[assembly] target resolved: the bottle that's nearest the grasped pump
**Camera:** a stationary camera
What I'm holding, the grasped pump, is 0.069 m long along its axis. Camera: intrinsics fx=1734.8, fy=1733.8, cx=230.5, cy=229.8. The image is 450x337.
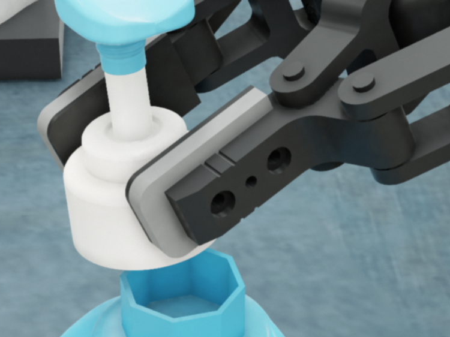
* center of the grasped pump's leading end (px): [147, 228]
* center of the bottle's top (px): [182, 280]
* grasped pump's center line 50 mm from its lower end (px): [120, 36]
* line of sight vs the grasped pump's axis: 59°
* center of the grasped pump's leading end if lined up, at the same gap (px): [181, 238]
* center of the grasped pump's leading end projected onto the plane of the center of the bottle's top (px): [149, 271]
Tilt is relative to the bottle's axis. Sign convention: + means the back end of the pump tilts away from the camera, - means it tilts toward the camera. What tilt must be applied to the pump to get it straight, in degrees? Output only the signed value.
-7
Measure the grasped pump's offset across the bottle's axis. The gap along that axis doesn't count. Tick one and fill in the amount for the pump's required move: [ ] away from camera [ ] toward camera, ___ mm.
Toward camera, 3.8 mm
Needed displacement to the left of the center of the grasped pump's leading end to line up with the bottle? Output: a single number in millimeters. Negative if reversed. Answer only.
-7.9
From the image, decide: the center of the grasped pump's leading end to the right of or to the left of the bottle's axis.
left
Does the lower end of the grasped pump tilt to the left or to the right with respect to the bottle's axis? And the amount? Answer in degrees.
right, 5°
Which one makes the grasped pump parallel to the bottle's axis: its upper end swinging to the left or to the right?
right
